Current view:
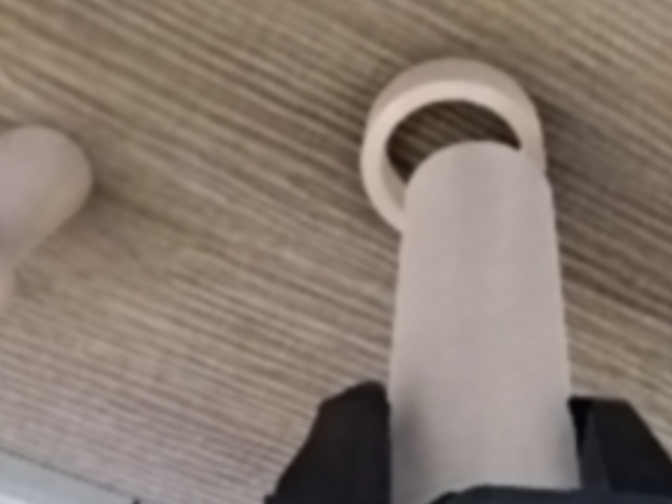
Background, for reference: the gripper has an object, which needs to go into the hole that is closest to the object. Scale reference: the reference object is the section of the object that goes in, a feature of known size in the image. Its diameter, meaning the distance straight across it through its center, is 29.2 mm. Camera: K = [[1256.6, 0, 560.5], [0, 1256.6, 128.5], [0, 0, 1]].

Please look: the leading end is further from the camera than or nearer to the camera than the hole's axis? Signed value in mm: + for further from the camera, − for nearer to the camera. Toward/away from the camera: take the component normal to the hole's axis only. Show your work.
Leading end at (478, 203), hole at (453, 166)
Gap along the axis ≈ 30.1 mm
Pushed straight in, it lands at (476, 143)
Its miss has a component of 23.2 px nearer to the camera
Scale that way ≈ 4.14 px/mm
Offset = 23.2 / 4.14 = 5.6 mm
=> -5.6

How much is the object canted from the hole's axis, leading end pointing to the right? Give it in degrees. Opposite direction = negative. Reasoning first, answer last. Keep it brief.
Leading end at (478, 203)
50 mm back along its center line: (479, 373)
If it were straight, that would be at (484, 339)
The difference has a component of 5.6 px to the left
At about 6.15 px/mm, that's 5.6 / 6.15 = 0.9 mm
Its rear end leans asin(0.9 / 50) = 1° that way, so its leading end points to the right
=> 1

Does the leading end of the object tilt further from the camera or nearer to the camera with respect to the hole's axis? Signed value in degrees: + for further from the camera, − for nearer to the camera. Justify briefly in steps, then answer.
If it were straight, the object would be seen about 26° from end-on
It's seen about 34° from end-on
Its rear end leans 34 - 26 = 8° further from the camera, so its leading end points nearer to the camera
=> -8

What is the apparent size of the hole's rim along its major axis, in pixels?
144 px

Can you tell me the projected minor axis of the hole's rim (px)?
129 px

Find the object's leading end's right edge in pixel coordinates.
(552, 202)

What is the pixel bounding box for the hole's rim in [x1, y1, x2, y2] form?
[381, 100, 524, 229]

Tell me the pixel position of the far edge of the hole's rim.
(455, 230)
